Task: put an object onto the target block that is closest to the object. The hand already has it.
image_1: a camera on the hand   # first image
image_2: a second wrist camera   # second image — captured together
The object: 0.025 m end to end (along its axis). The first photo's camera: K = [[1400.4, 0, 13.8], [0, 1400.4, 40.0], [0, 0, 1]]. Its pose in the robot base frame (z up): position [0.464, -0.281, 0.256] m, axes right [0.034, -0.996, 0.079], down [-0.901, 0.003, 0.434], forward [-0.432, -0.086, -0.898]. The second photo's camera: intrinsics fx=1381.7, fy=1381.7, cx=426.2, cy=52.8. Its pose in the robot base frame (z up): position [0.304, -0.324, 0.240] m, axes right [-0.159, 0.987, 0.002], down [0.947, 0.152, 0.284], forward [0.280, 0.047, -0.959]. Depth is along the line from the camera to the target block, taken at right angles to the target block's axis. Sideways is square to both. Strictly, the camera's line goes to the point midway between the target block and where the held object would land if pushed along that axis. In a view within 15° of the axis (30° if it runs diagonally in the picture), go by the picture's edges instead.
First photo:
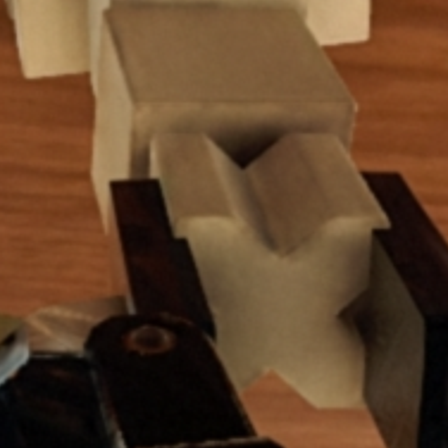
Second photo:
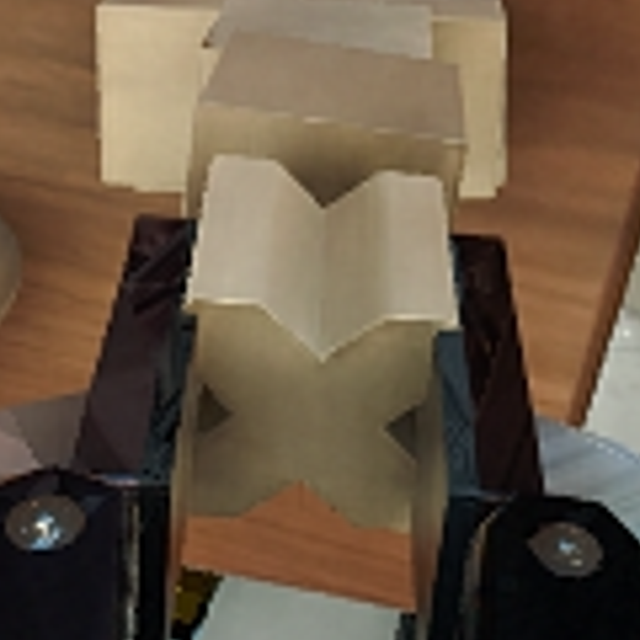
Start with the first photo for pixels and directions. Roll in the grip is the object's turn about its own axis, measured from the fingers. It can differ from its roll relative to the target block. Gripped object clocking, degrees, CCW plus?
-2°

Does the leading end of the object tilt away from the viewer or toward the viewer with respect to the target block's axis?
away

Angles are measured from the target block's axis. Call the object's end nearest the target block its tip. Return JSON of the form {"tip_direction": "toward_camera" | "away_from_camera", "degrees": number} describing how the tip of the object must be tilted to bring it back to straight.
{"tip_direction": "toward_camera", "degrees": 9}
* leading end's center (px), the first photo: [239, 218]
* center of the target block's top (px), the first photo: [235, 200]
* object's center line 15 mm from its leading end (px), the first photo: [260, 273]
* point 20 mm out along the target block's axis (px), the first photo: [273, 291]
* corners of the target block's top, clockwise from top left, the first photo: [132, 104], [360, 102], [330, 289], [117, 293]
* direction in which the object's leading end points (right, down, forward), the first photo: [-0.01, -0.30, 0.95]
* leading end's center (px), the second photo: [315, 263]
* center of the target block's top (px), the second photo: [313, 246]
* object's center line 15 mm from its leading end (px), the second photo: [311, 351]
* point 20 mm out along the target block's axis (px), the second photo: [297, 336]
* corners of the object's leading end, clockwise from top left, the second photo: [211, 152], [444, 176], [411, 365], [193, 346]
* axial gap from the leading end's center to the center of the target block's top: 4.2 mm
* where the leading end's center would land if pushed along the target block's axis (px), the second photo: [318, 246]
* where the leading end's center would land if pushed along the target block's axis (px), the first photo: [232, 201]
